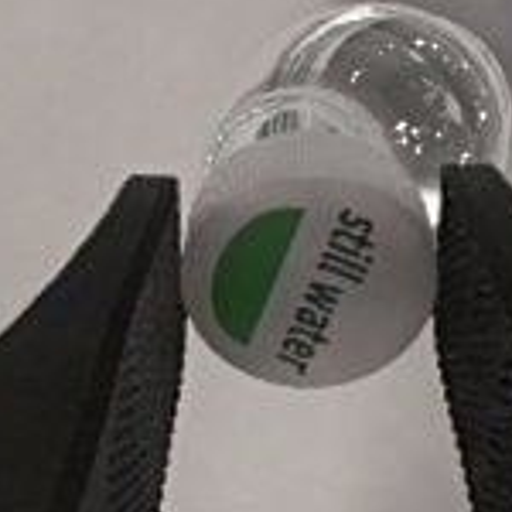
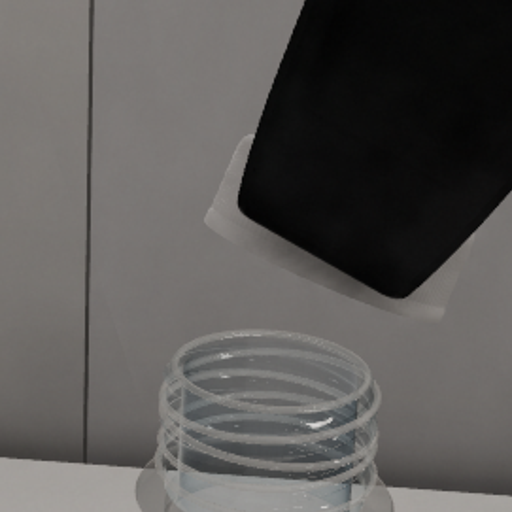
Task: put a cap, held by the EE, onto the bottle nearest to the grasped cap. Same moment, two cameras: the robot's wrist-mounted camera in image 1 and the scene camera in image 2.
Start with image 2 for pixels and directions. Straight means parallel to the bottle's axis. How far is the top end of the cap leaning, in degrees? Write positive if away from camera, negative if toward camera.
+12°
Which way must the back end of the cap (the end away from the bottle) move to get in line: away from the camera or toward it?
Toward it
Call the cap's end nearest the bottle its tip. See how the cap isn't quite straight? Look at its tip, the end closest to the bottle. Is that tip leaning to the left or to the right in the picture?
Left
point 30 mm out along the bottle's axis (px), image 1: [222, 222]
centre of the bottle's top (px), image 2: [270, 365]
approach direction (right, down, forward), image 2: [-0.02, 0.96, 0.28]
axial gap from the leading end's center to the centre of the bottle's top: 11.1 mm
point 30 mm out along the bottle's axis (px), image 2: [284, 128]
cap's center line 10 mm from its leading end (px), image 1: [309, 282]
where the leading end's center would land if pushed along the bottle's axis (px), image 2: [314, 351]
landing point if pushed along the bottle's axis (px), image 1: [325, 226]
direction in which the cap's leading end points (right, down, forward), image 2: [-0.38, 0.92, 0.12]
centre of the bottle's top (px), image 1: [284, 187]
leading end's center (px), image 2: [320, 269]
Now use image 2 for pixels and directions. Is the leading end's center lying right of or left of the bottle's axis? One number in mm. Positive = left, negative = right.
-5.4
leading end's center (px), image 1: [308, 240]
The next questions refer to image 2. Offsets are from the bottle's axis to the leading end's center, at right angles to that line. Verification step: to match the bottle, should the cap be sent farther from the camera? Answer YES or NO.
NO
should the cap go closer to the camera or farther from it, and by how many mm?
closer to the camera, 5.8 mm
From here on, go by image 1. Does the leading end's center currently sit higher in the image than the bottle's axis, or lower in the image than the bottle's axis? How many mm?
5.3 mm lower
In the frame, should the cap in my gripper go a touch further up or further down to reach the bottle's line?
up
